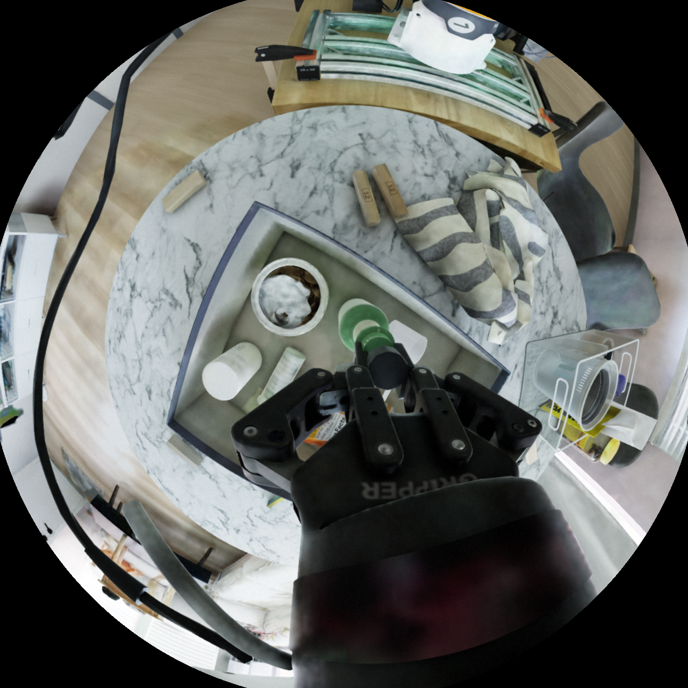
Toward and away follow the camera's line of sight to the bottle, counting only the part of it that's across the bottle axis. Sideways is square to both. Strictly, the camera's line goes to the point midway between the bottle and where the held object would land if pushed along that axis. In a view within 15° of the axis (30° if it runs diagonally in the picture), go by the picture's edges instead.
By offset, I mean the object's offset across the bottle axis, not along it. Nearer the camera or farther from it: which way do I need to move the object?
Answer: Nearer the camera.
